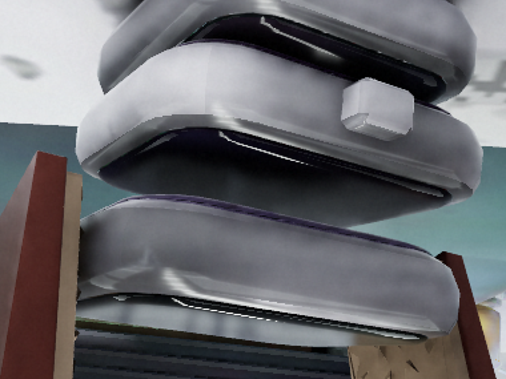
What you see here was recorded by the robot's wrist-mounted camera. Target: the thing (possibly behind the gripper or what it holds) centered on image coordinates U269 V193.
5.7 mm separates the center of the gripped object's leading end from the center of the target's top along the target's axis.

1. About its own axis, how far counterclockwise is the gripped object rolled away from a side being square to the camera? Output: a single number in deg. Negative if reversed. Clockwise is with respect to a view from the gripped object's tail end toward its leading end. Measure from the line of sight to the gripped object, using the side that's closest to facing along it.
-28

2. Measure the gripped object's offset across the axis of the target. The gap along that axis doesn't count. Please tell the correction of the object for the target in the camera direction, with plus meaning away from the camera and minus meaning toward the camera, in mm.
+2 mm

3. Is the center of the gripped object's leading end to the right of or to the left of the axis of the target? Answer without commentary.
left

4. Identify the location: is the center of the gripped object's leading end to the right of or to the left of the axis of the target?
left

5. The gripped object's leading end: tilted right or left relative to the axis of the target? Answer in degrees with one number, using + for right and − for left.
0

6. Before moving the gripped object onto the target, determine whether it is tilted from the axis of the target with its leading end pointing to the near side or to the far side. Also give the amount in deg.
0°

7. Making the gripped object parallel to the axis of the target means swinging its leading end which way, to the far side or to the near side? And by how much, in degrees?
0°
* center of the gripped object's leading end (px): [245, 228]
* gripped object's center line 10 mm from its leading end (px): [238, 299]
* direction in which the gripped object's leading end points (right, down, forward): [0.10, -0.97, 0.22]
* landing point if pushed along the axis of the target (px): [249, 188]
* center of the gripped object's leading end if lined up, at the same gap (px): [265, 232]
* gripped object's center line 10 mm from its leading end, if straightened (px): [238, 299]
